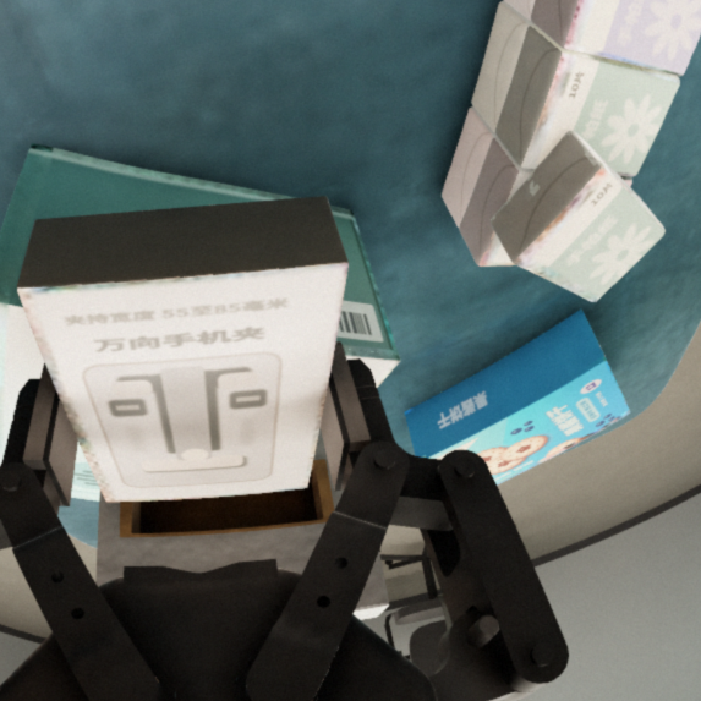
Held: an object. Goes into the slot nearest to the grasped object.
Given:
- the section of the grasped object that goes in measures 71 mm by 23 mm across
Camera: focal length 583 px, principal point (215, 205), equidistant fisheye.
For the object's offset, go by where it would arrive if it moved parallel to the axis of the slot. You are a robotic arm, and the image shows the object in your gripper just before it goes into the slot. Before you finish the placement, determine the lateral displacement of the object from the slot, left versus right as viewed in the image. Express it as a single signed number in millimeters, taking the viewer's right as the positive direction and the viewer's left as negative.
-5.6 mm
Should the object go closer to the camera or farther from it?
Closer
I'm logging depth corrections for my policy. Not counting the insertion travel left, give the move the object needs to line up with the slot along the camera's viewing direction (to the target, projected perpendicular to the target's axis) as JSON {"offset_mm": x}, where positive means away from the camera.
{"offset_mm": -4.8}
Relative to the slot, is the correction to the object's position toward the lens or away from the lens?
Toward the lens
